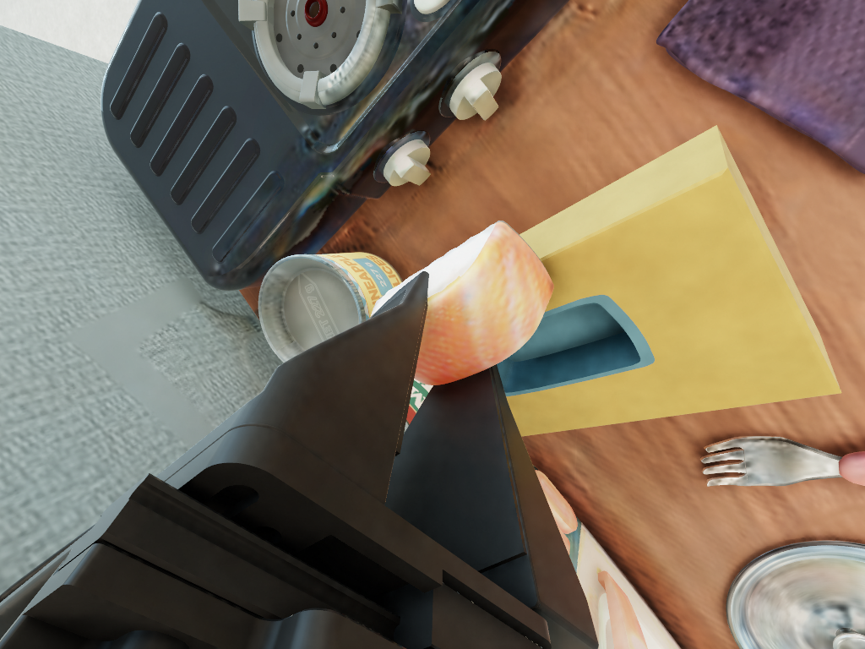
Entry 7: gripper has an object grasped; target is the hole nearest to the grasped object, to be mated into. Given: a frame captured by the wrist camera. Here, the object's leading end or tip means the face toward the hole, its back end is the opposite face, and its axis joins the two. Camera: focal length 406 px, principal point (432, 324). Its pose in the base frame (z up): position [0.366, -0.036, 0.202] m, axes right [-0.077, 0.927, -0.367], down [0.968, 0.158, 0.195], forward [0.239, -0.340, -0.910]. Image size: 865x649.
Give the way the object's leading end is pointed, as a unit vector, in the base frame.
[-0.47, -0.11, -0.87]
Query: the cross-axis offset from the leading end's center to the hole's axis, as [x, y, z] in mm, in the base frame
[24.7, 28.0, -15.7]
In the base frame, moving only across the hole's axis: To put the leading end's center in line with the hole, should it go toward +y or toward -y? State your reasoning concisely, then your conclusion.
Move to the right ≈ 34.2 mm, along [0.21, 0.97, -0.13]
Move further from the camera ≈ 21.6 mm, along [0.82, -0.24, -0.52]
y: 34.2 × 0.97 + 21.6 × -0.24 = 28.0 mm
Answer: +y
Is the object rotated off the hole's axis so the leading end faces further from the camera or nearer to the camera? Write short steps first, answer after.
Leading end at (458, 292)
20 mm back along its center line: (444, 332)
If it were straight, that would be at (437, 334)
The difference has a component of 4.0 px nearer to the camera
At about 2.19 px/mm, that's 4.0 / 2.19 = 1.8 mm
Its back end leans asin(1.8 / 20) = 5° that way, so its leading end points further from the camera
Answer: further
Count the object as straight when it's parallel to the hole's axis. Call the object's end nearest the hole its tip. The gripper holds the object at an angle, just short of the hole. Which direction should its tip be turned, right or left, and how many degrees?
Right, 5 degrees
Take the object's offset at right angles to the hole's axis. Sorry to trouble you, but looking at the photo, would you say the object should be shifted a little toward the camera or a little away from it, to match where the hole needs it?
away
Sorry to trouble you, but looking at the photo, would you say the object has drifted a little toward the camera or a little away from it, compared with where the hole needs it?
toward
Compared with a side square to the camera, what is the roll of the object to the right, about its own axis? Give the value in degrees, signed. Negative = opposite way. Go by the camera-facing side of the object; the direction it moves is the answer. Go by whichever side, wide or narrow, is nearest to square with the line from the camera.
34
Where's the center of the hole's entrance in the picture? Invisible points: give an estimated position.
(543, 355)
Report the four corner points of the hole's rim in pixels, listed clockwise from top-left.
(457, 348), (599, 297), (648, 362), (503, 395)
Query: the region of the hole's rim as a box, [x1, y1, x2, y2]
[457, 297, 648, 395]
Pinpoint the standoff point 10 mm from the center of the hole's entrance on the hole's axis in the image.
(538, 376)
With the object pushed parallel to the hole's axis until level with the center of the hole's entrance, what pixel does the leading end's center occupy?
(463, 282)
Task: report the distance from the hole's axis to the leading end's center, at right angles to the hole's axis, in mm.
40.5 mm
